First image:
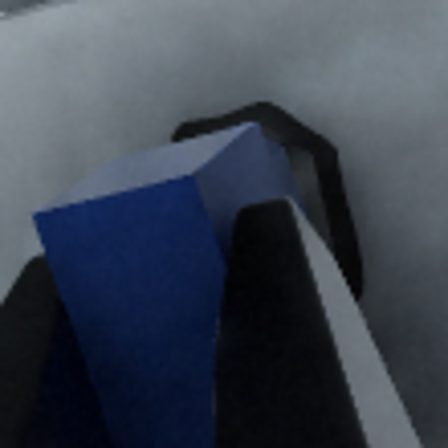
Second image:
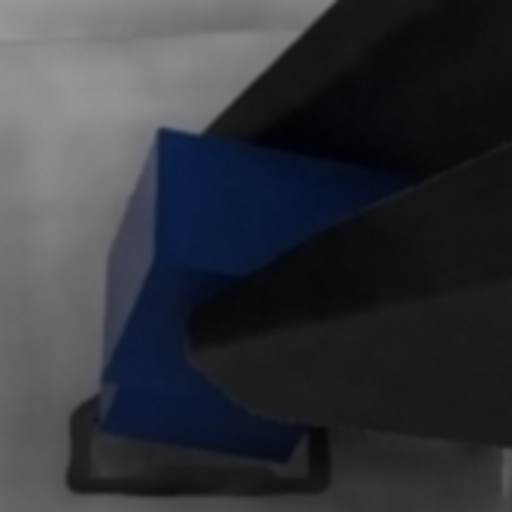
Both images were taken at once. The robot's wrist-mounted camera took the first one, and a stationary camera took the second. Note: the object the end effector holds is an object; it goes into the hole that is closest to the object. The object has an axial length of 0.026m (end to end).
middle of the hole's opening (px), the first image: (270, 233)
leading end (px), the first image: (260, 227)
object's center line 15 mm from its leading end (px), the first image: (207, 282)
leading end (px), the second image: (193, 407)
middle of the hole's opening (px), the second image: (198, 431)
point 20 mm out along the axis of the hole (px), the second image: (187, 268)
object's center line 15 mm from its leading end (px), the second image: (246, 306)
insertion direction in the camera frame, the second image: [0.13, 0.66, 0.74]
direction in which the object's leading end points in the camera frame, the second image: [-0.18, 0.54, 0.82]
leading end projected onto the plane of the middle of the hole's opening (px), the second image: (195, 431)
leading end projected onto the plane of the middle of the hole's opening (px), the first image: (270, 229)

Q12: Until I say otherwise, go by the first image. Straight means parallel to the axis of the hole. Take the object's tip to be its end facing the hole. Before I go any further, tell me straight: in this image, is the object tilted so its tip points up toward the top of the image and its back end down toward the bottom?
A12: Yes

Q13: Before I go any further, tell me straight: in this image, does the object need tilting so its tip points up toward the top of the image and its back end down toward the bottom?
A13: No

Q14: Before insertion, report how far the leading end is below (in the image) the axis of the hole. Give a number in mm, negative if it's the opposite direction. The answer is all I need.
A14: -0.3

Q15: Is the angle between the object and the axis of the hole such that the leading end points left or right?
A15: right

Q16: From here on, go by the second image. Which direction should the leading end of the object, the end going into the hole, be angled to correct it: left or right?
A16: right

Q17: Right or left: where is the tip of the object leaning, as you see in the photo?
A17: left

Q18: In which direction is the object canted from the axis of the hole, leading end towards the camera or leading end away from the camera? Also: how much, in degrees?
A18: 8° away

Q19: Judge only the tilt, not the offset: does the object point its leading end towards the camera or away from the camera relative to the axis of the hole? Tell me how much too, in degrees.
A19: 8° away
